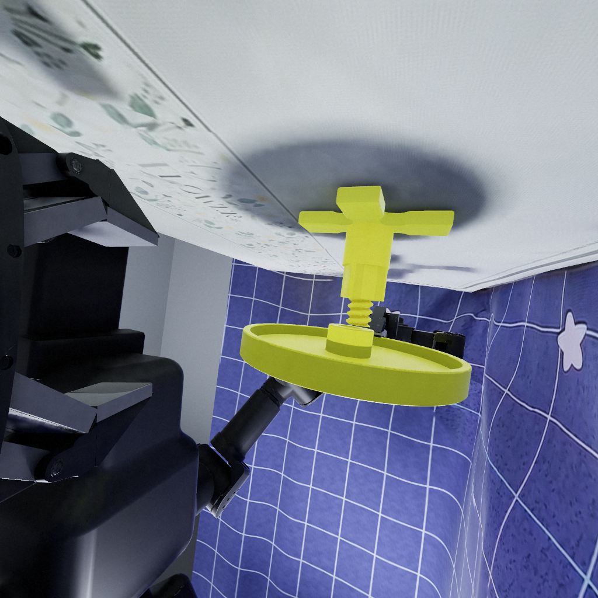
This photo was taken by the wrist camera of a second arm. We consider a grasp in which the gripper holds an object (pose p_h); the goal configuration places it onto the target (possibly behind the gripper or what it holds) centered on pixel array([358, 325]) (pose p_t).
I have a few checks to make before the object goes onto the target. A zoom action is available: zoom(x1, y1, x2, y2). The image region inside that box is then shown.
zoom(290, 280, 390, 380)
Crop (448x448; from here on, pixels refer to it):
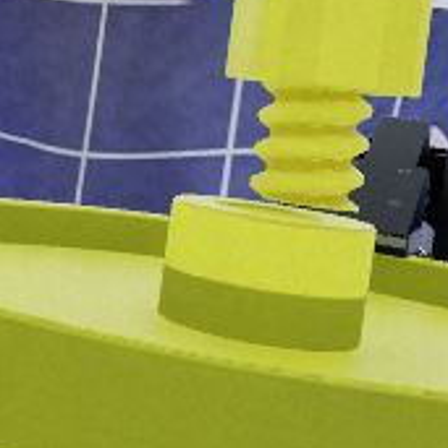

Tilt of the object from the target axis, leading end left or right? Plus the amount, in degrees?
1° right

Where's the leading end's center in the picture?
(273, 210)

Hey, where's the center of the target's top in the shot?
(308, 203)

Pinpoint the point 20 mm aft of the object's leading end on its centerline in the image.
(259, 306)

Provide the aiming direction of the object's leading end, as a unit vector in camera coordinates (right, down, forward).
[0.14, -0.99, 0.00]

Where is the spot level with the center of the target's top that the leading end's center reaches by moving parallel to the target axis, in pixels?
(275, 197)
